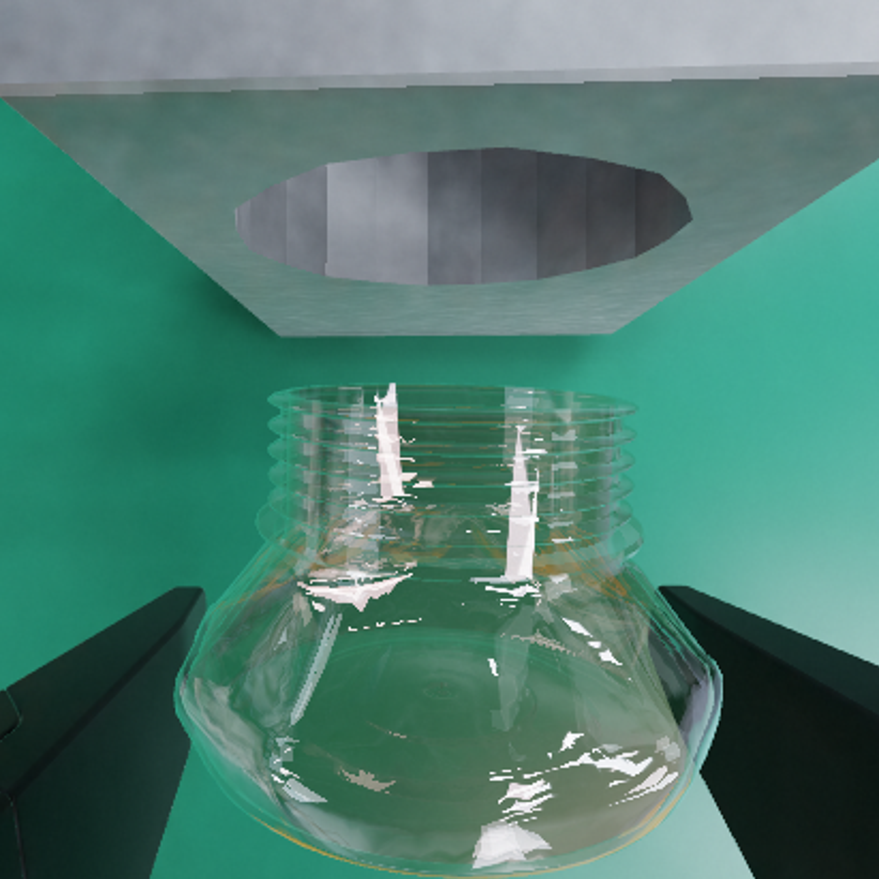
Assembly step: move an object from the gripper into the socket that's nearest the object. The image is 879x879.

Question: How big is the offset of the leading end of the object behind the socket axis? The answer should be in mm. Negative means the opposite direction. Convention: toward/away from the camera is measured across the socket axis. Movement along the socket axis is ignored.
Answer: -4

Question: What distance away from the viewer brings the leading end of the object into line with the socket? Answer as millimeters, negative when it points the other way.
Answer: 4

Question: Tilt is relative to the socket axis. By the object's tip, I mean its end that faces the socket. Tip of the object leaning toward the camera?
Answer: Yes

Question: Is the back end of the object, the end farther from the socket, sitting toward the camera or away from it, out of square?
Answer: Away from it

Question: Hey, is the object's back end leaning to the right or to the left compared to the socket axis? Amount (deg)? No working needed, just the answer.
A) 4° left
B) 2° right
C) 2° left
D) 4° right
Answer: C

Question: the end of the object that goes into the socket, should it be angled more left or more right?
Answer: left
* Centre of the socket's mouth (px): (456, 236)
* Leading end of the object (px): (450, 393)
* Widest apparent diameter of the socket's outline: 453 px
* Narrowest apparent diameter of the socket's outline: 135 px
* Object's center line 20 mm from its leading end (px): (445, 553)
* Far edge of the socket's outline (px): (455, 285)
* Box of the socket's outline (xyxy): [234, 147, 688, 285]
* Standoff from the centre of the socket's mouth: 20 mm
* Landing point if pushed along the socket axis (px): (449, 227)
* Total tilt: 9°
